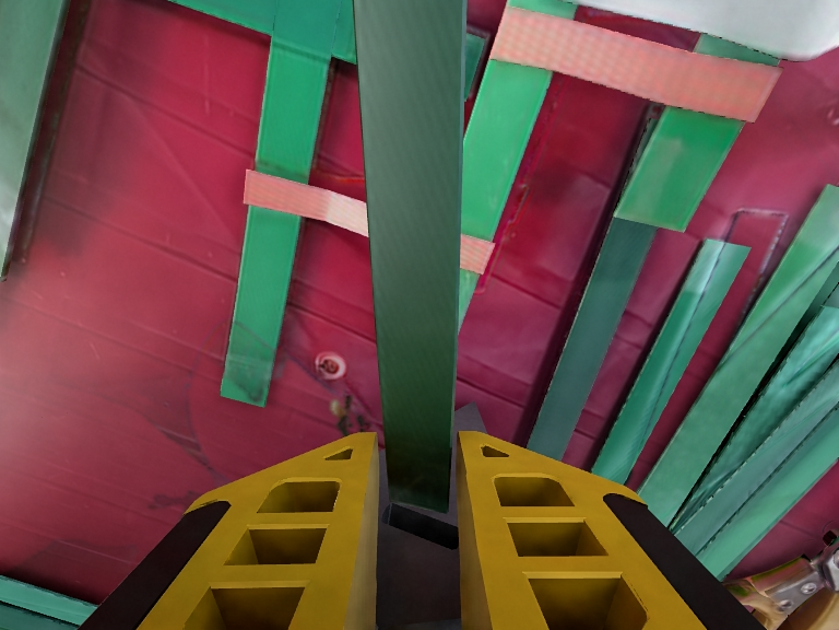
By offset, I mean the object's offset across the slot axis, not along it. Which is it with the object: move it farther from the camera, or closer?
Move it farther from the camera, 5.8 mm.
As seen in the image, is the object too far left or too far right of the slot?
Too far left
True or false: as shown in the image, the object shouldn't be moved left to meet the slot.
True
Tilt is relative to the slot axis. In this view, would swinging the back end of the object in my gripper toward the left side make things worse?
Yes
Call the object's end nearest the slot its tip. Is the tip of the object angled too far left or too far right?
Too far right
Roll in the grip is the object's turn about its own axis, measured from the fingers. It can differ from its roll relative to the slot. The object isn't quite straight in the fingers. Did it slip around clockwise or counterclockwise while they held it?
It slipped around clockwise, 20 degrees.
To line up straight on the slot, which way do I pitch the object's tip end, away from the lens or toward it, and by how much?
Toward the lens, 8°
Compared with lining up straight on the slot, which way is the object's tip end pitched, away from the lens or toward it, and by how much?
Away from the lens, 8°
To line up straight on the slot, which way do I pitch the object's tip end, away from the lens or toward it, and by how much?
Toward the lens, 8°
